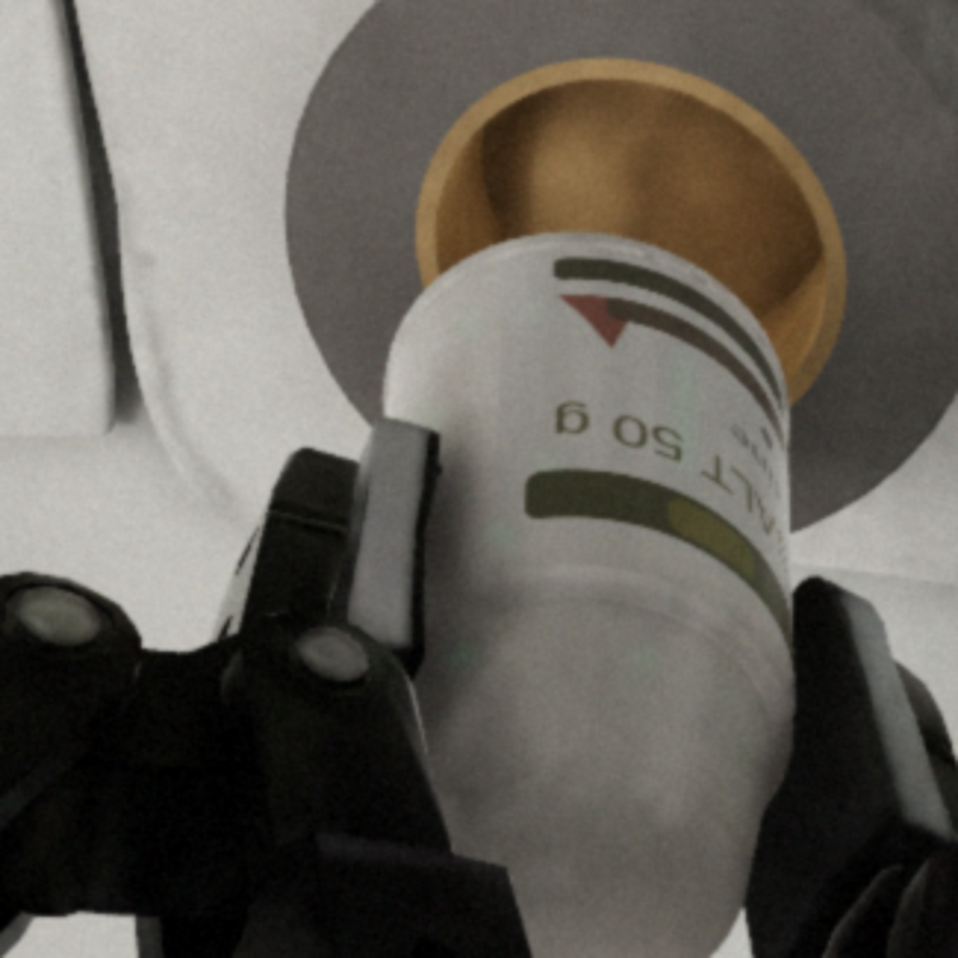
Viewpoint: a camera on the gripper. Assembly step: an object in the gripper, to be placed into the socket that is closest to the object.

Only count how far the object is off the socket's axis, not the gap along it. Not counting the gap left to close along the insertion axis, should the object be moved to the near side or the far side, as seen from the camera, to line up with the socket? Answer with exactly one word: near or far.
near

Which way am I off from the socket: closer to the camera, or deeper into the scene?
Deeper into the scene.

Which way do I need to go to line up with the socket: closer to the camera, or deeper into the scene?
Closer to the camera.

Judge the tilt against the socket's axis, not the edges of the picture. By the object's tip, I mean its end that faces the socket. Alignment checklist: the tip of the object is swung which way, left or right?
left

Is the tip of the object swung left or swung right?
It's swung left.
